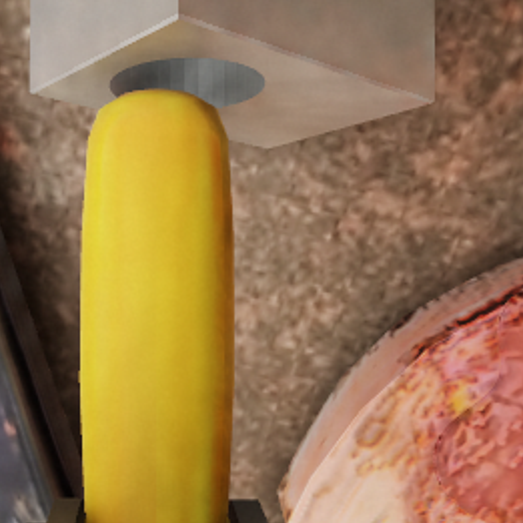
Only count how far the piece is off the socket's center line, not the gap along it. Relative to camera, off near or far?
Near
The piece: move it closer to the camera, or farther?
Farther
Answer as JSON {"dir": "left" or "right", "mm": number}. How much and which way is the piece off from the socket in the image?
{"dir": "left", "mm": 5.1}
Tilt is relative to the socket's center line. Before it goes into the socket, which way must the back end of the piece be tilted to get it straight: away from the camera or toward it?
The back end must be tilted 5° toward the camera.
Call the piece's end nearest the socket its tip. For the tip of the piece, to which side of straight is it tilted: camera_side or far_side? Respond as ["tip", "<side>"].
["tip", "camera_side"]
